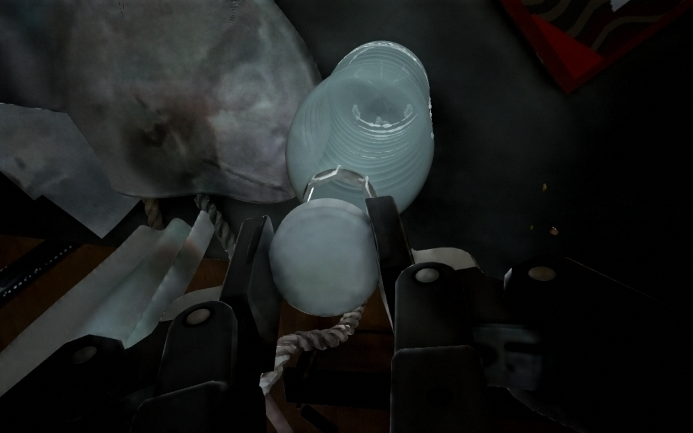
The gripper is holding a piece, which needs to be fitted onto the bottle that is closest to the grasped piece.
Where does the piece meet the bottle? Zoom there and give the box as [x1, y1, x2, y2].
[180, 130, 390, 340]
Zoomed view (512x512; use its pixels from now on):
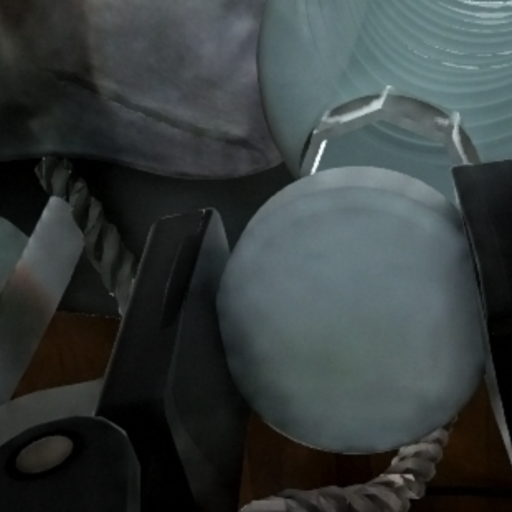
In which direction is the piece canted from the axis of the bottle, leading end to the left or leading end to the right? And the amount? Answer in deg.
left, 3°
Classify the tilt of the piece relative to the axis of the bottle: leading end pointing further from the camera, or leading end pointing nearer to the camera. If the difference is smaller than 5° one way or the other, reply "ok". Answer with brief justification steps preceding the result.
If it were straight, the piece would be seen about 32° from end-on
It's seen about 18° from end-on
Its back end leans 32 - 18 = 14° nearer to the camera, so its leading end points further from the camera
Answer: further
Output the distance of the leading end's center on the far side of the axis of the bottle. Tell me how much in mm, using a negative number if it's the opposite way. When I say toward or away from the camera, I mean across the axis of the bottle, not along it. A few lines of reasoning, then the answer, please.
Leading end at (359, 292), bottle at (385, 198)
Gap along the axis ≈ 21.2 mm
Pushed straight on, it lands at (386, 209)
Its miss has a component of 10.5 px further from the camera
Scale that way ≈ 6.84 px/mm
Offset = 10.5 / 6.84 = 1.5 mm
Answer: 1.5
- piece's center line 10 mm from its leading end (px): (356, 322)
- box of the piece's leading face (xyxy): [228, 165, 490, 413]
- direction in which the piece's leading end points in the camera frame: [0.00, -0.24, 0.97]
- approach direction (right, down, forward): [0.13, -0.45, 0.89]
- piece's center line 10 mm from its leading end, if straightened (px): (344, 341)
